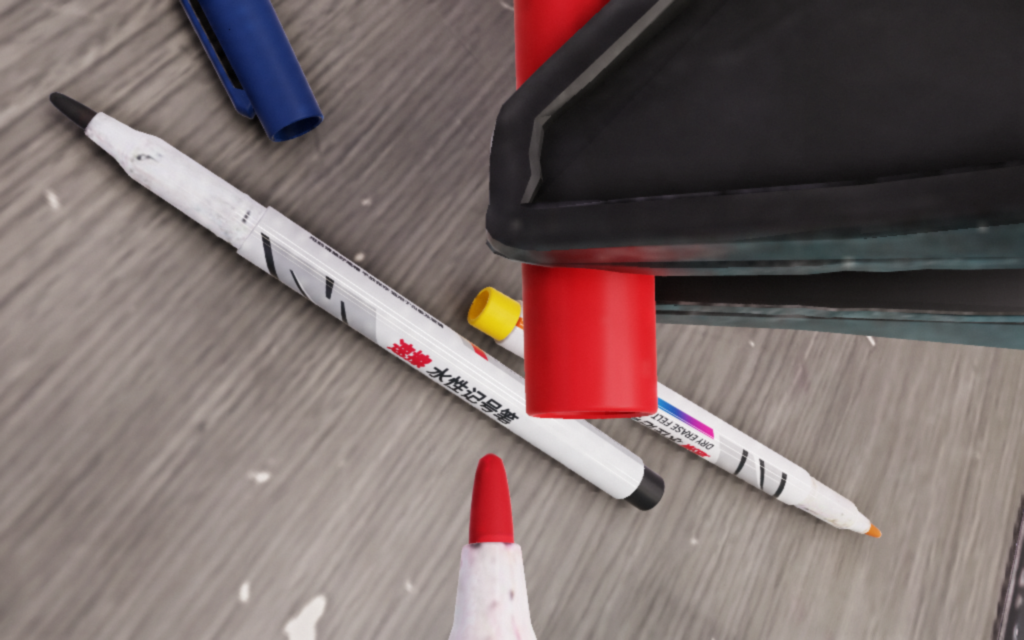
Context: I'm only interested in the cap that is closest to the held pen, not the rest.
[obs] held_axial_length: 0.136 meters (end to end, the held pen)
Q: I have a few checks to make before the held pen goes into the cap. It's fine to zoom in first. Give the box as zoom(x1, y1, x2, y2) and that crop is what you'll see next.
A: zoom(180, 140, 680, 640)
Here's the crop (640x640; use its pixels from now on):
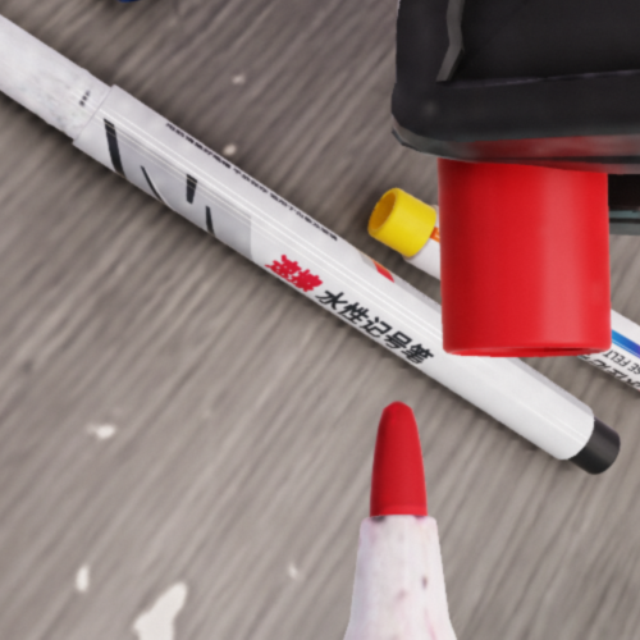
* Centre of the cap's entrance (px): (526,352)
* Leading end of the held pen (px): (397,402)
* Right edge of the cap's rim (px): (598,351)
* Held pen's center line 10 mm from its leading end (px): (399,571)
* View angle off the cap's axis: 87 deg
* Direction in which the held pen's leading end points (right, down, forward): [-0.02, -0.92, 0.40]
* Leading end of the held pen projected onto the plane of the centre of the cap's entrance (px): (397,352)
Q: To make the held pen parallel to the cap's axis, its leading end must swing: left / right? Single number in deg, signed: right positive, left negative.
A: 1
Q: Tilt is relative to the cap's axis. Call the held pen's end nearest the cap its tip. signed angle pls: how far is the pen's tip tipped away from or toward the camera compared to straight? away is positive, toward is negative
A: +12°
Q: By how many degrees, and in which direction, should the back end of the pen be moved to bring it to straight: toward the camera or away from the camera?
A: 12°, away from the camera
